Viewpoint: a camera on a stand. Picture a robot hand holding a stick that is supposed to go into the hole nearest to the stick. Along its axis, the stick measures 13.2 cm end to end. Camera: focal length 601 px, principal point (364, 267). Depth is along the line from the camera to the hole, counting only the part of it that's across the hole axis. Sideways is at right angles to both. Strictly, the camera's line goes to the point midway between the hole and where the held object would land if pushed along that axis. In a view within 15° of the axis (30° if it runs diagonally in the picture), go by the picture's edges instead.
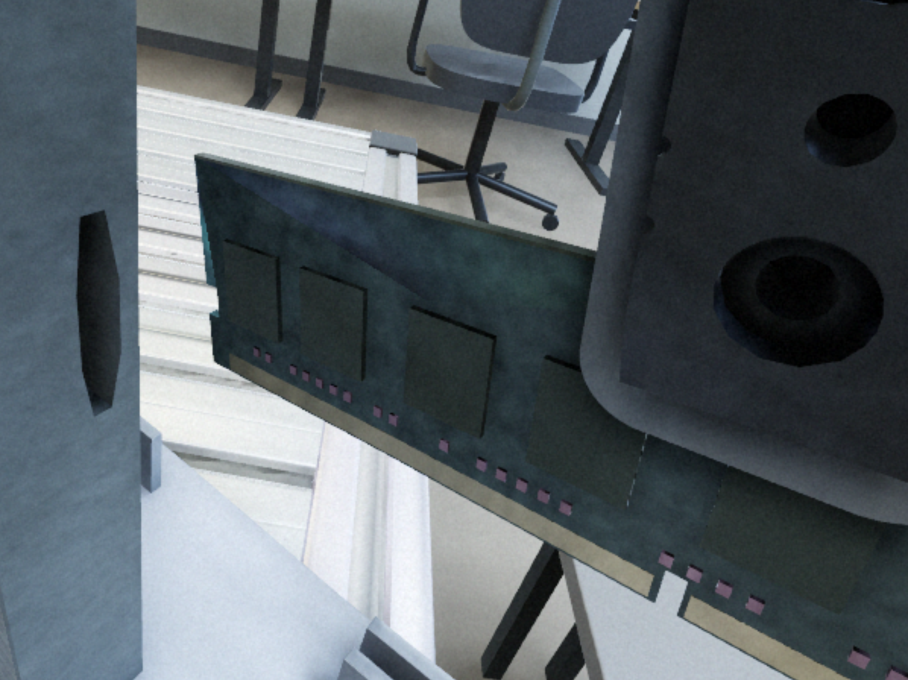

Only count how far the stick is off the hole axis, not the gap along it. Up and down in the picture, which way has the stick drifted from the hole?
Up
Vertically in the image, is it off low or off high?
High
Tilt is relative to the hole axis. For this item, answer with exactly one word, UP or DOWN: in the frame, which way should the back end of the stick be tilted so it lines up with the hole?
DOWN
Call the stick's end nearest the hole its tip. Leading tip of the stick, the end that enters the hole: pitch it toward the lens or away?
Toward the lens
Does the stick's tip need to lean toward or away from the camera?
It needs to lean toward the camera.
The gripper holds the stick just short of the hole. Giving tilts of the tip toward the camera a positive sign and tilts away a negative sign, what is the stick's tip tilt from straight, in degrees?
-10°
